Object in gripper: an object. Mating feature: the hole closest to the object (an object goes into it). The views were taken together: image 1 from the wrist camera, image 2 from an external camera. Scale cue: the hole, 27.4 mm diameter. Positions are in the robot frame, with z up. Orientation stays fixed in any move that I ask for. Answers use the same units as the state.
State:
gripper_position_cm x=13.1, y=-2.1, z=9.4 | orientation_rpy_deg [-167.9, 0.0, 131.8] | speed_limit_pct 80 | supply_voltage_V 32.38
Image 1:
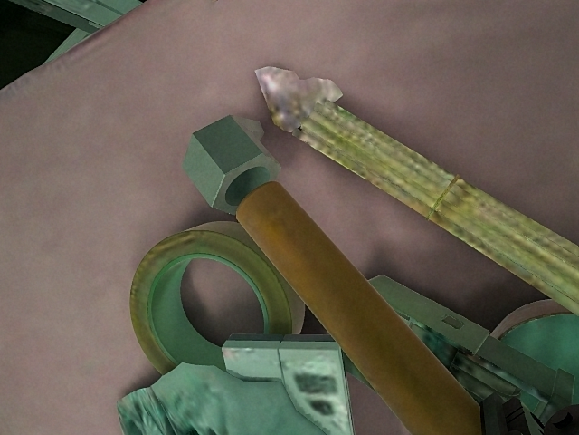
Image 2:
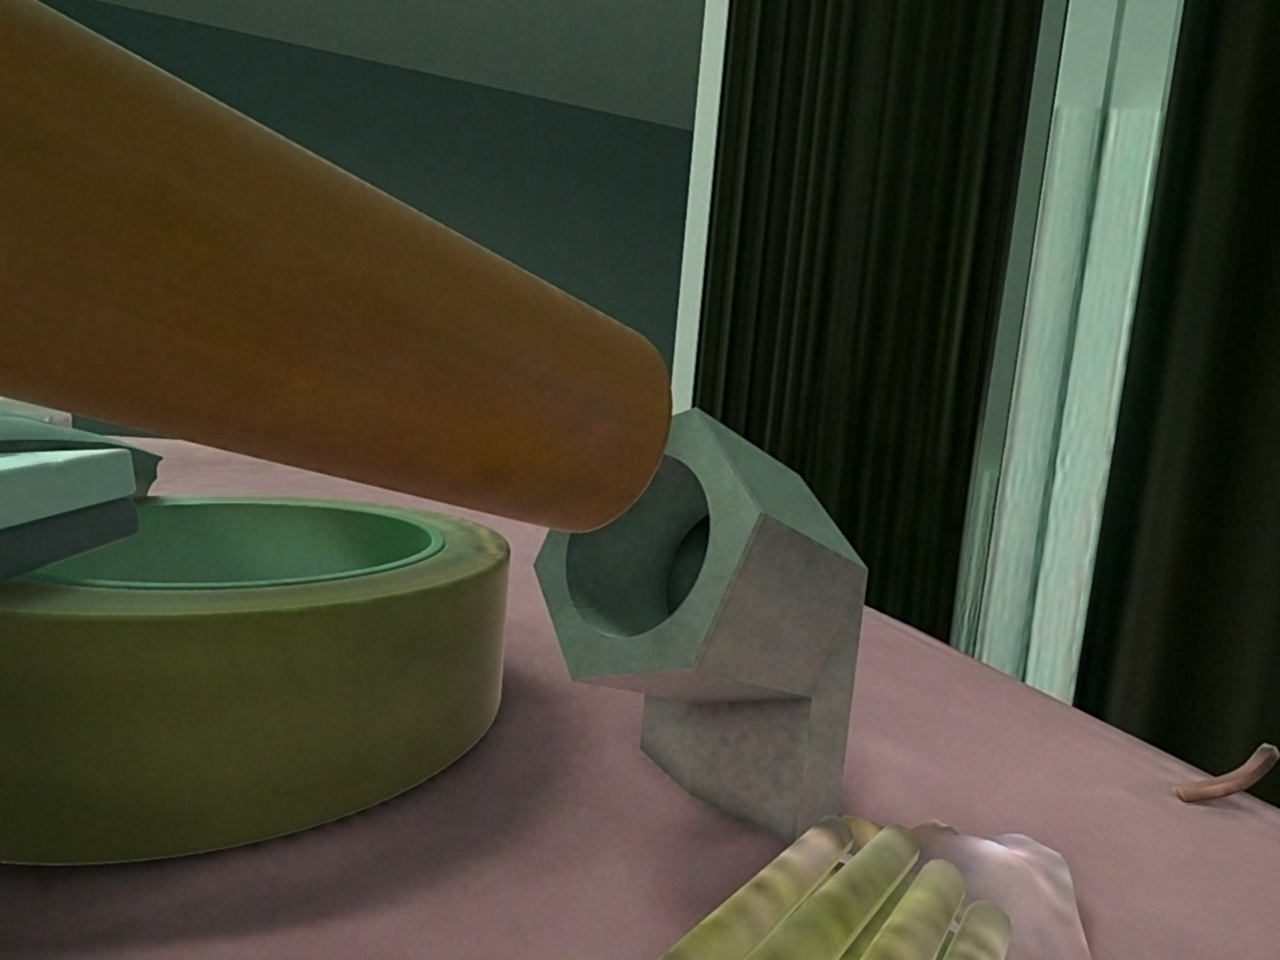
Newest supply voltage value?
32.38 V
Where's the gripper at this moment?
x=13.1, y=-2.1, z=9.4
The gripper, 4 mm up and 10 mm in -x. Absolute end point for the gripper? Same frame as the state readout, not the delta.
x=12.1, y=-2.1, z=9.8
